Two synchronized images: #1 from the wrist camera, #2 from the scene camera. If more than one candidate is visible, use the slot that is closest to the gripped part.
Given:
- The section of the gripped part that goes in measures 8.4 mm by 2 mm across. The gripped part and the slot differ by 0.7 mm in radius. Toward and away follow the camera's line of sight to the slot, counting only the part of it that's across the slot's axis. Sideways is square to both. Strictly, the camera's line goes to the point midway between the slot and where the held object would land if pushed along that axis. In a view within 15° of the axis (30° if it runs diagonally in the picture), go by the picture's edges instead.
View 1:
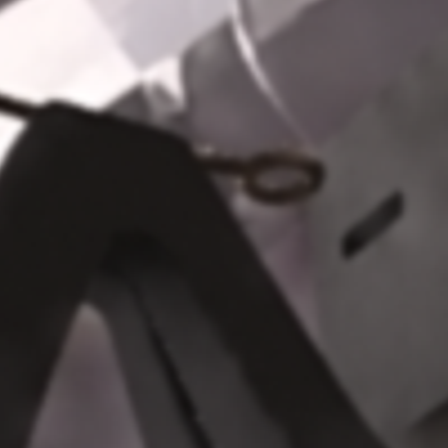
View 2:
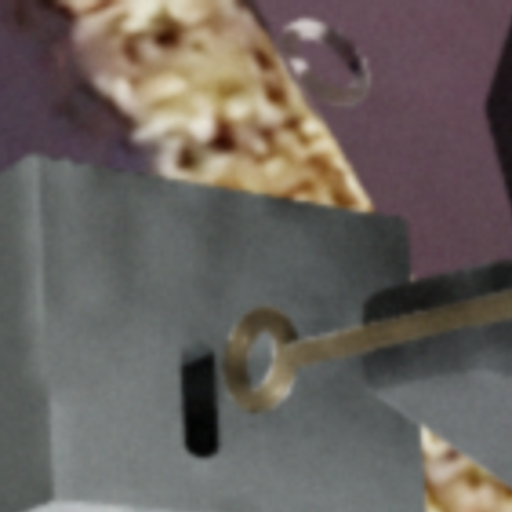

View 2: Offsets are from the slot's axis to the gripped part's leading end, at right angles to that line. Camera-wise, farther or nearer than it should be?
Nearer

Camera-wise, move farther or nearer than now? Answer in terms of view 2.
Farther

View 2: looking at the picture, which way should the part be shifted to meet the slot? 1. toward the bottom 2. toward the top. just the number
1

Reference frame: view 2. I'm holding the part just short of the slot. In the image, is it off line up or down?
up

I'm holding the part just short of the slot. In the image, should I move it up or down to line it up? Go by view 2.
down

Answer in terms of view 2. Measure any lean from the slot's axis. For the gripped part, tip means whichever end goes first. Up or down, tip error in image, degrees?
Up 9°

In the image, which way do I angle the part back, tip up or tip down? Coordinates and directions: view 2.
Tip down
